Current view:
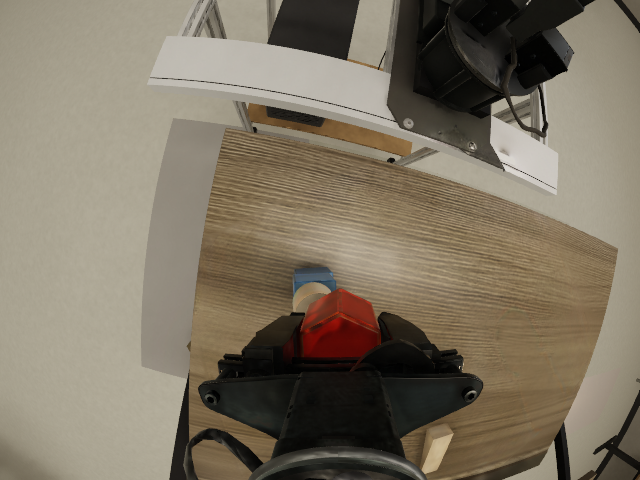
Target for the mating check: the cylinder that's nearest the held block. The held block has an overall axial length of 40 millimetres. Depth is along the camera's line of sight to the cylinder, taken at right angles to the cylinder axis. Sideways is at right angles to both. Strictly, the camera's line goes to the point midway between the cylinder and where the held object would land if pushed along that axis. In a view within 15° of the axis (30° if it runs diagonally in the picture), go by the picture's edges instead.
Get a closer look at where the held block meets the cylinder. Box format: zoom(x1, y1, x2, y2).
zoom(280, 260, 450, 430)
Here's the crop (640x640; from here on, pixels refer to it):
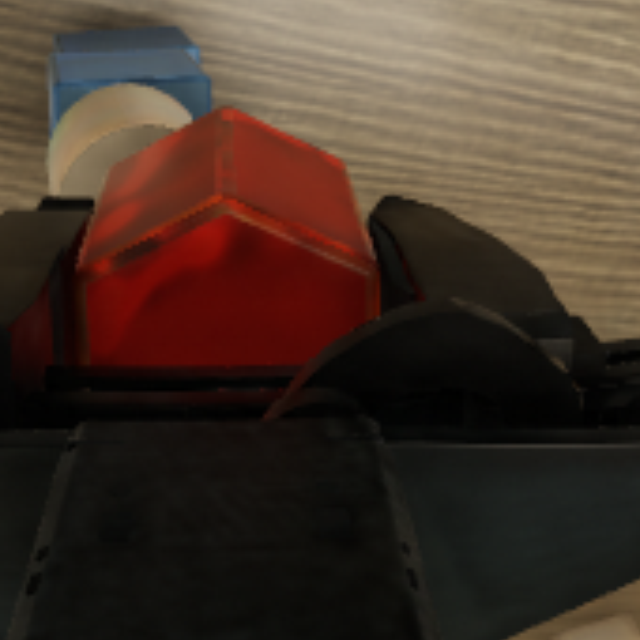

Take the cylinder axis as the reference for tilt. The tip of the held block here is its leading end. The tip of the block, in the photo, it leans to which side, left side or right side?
right

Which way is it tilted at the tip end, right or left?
right

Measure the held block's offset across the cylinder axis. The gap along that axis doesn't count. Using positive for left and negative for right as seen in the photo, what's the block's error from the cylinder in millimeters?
-10 mm

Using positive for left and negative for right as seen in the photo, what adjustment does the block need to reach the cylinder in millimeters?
+10 mm

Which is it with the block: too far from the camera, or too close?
Too far from the camera, 6 mm.

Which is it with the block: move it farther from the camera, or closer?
Move it closer to the camera, 6 mm.
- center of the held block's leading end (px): [225, 225]
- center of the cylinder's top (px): [145, 211]
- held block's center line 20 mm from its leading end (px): [226, 279]
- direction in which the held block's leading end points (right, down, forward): [0.06, -0.12, 0.99]
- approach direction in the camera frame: [-0.13, -0.07, 0.99]
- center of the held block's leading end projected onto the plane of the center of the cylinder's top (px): [220, 216]
